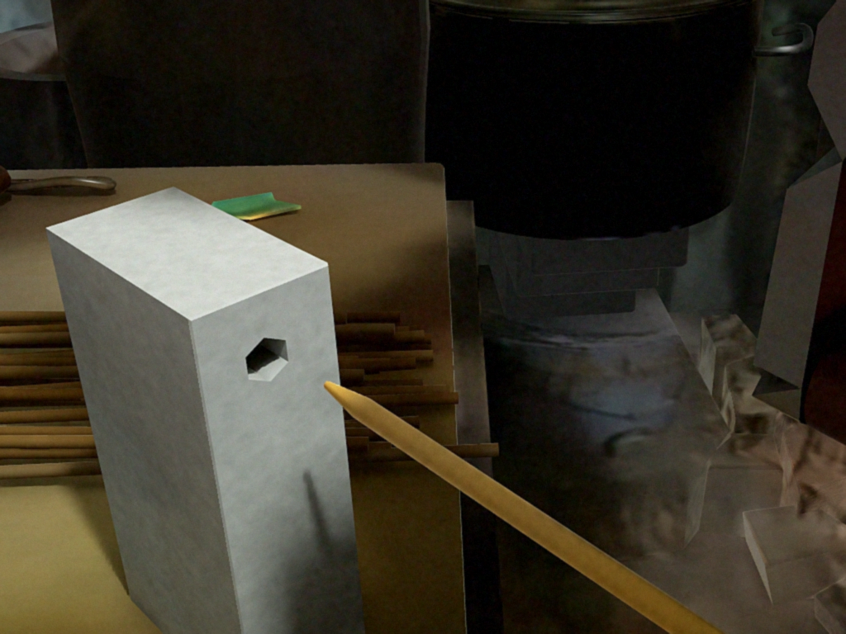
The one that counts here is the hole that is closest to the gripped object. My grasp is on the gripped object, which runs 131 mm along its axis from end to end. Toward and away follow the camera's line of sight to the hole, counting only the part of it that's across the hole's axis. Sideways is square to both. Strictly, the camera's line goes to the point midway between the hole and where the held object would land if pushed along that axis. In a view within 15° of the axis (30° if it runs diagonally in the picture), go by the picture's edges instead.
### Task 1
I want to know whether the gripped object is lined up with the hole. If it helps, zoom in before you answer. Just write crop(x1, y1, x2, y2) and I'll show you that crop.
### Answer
crop(240, 260, 490, 510)
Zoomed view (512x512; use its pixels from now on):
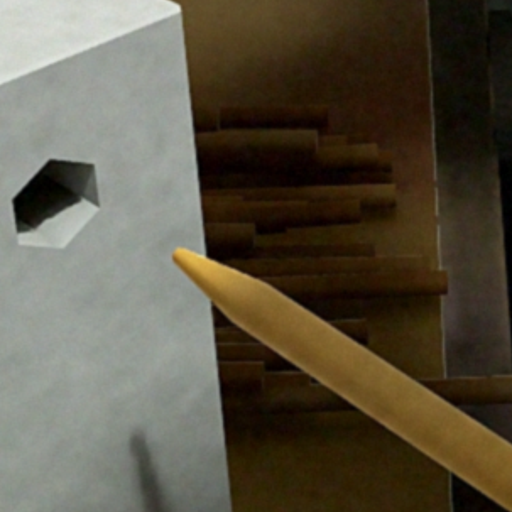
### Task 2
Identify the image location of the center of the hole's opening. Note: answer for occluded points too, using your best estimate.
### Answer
(56, 204)
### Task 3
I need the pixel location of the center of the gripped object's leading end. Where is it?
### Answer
(178, 255)
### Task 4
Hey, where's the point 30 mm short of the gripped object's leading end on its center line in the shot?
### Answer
(425, 421)
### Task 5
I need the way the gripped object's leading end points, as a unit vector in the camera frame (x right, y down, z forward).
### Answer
[-0.67, -0.38, 0.63]
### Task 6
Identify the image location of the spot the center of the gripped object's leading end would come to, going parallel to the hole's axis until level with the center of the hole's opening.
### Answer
(77, 192)
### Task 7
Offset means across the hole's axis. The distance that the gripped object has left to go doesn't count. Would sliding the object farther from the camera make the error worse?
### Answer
Yes
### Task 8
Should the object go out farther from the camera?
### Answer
No
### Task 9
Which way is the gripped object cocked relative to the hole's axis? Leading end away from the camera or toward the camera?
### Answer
Toward
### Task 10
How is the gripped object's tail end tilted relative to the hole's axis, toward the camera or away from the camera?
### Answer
Away
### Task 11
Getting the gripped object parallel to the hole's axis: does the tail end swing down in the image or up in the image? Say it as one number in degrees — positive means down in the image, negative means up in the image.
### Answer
-1.6
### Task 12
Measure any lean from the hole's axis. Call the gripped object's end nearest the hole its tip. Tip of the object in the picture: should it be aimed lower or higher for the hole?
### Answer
lower
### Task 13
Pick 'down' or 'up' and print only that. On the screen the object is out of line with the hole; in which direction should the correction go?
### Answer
down
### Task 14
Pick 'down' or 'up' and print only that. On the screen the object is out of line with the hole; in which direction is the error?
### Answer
up
